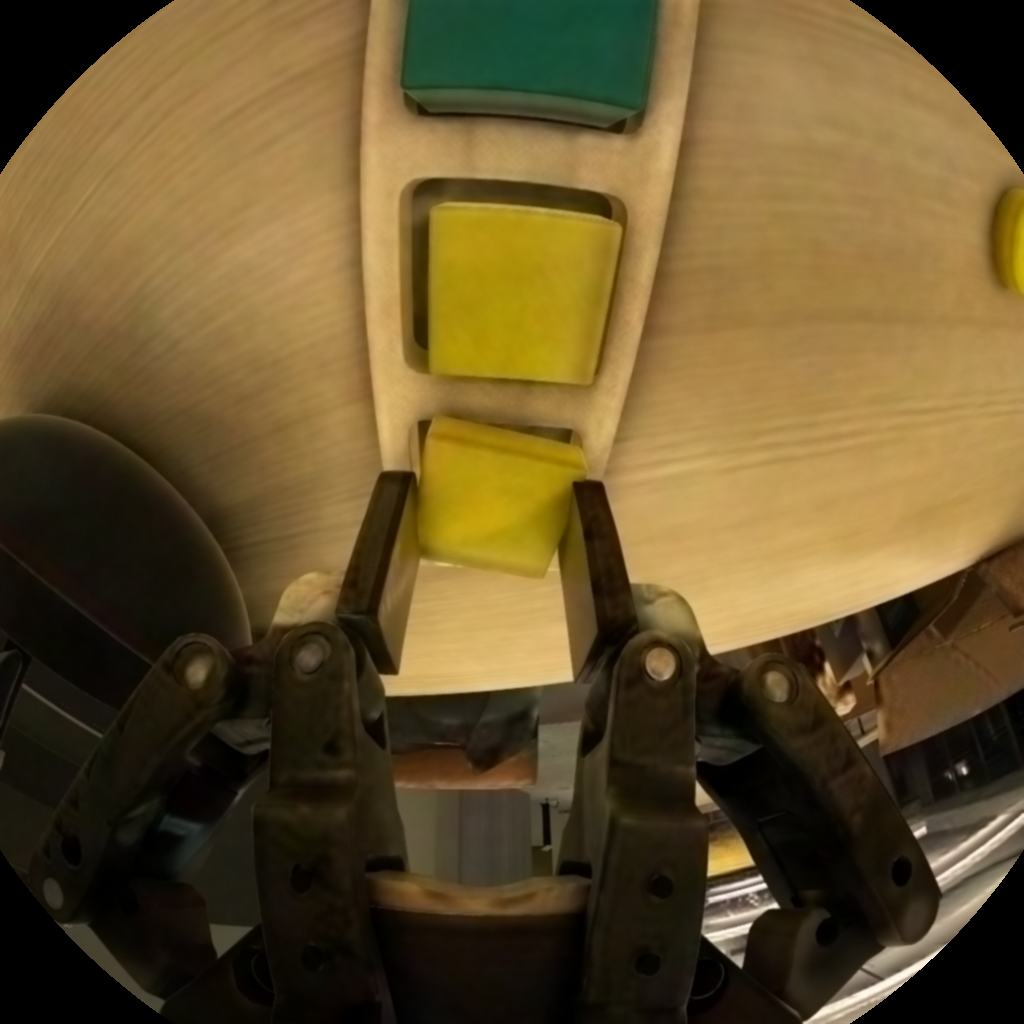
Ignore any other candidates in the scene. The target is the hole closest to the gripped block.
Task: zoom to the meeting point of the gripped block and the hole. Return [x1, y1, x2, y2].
[350, 320, 650, 620]
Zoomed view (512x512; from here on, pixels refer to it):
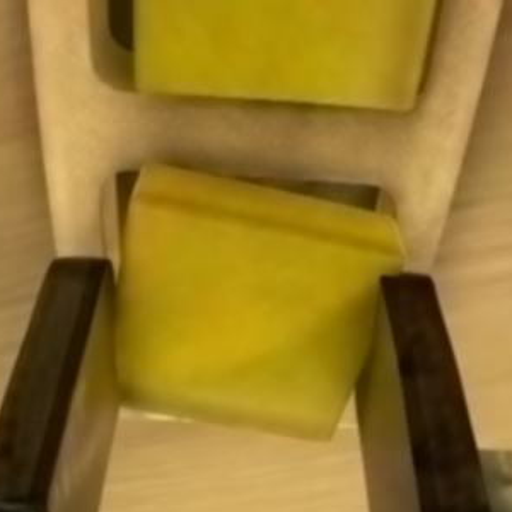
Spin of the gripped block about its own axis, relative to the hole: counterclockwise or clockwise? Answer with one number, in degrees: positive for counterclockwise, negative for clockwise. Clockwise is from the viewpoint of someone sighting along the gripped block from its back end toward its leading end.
-9
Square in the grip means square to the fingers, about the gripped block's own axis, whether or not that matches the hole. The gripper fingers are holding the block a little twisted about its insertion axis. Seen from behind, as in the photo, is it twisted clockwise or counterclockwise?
Clockwise
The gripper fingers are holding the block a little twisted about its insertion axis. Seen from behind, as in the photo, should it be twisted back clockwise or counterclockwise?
Counterclockwise
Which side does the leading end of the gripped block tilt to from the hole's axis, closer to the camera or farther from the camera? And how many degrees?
farther, 7 degrees
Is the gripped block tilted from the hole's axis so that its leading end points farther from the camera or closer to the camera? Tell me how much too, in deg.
farther, 7 degrees
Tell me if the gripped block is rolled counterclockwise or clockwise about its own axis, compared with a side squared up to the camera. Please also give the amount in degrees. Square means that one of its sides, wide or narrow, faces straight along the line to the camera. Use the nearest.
clockwise, 10 degrees
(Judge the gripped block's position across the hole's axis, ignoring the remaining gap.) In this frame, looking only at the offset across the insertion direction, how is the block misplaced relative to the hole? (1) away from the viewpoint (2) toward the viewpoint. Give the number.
2
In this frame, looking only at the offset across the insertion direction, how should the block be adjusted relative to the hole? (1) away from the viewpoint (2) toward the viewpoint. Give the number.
1
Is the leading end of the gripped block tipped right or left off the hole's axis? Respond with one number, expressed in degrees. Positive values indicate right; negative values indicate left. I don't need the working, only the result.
1
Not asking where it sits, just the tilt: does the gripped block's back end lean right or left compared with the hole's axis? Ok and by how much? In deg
left, 1 degree
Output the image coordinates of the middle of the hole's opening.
(242, 291)
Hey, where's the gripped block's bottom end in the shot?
(244, 289)
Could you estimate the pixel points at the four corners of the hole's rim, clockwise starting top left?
(96, 170), (402, 188), (355, 386), (116, 375)
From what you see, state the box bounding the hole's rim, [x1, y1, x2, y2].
[96, 170, 402, 386]
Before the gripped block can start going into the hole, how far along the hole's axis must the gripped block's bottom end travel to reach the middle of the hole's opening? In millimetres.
5.0 mm
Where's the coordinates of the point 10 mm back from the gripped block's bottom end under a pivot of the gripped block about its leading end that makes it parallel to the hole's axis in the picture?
(242, 342)
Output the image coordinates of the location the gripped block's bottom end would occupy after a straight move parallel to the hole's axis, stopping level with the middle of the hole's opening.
(245, 266)
